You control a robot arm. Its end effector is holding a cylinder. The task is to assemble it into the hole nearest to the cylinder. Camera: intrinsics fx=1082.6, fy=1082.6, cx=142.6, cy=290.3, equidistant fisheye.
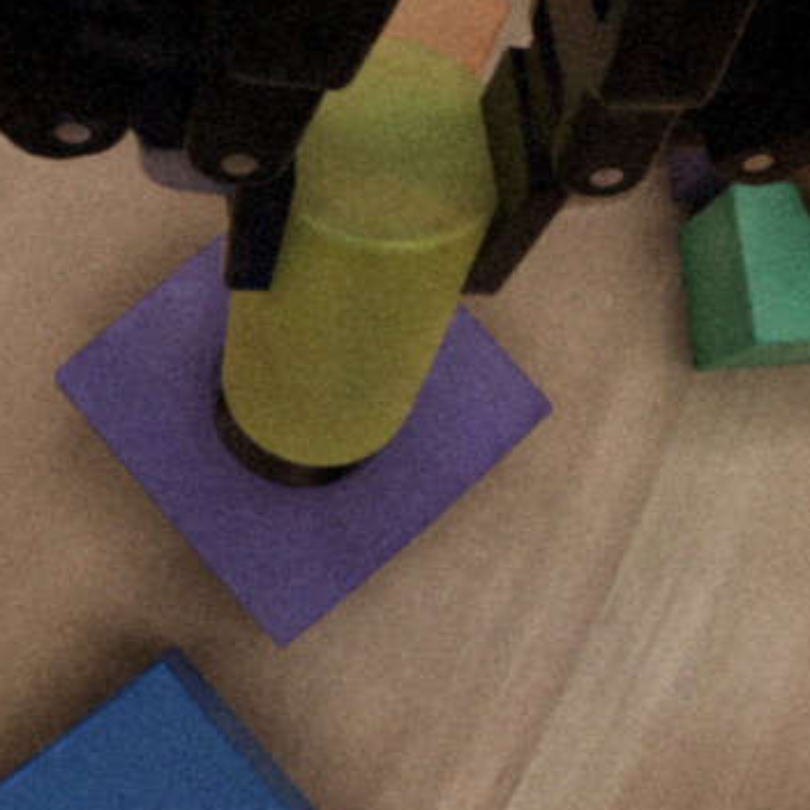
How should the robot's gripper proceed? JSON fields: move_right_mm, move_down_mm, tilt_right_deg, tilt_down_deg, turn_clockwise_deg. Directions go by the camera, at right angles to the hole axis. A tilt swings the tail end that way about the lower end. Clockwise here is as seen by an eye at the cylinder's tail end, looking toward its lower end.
{"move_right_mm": -2.4, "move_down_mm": 1.4, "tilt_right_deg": -5, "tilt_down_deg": 18, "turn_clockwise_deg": 0}
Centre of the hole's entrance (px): (303, 393)
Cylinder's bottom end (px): (318, 378)
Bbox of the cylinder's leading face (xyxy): [221, 295, 412, 467]
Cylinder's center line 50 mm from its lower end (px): (358, 234)
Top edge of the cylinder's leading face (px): (311, 294)
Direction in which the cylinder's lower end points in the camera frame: [0.01, 0.52, 0.85]
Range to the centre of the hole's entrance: 22.4 cm
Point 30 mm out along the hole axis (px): (310, 369)
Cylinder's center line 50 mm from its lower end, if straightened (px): (335, 327)
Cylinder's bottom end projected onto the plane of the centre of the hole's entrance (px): (315, 385)
